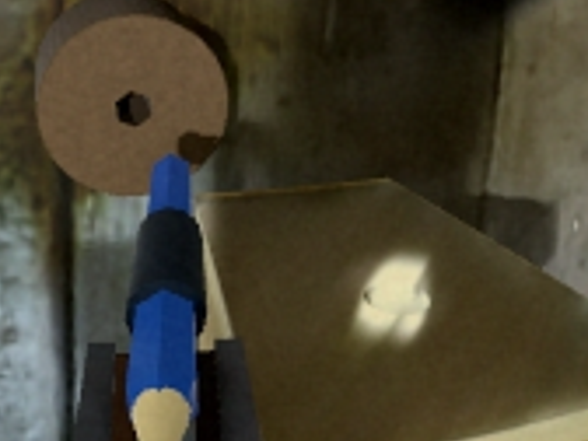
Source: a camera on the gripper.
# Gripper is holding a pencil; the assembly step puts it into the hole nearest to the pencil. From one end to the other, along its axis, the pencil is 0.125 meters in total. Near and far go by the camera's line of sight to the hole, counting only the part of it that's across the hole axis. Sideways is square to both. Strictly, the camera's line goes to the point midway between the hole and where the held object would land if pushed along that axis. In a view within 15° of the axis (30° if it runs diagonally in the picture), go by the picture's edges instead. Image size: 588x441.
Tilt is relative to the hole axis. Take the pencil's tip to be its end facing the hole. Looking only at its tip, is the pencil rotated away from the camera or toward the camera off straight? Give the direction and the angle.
Away from the camera, 10°
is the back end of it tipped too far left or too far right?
left
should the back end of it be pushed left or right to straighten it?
right
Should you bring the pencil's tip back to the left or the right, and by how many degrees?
The left, 6°
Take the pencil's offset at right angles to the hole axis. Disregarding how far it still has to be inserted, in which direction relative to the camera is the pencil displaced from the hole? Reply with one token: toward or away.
away
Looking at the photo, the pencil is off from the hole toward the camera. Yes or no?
No
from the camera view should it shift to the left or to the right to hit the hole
to the left
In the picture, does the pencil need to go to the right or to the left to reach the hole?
It needs to go to the left.
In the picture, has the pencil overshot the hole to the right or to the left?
It has overshot to the right.
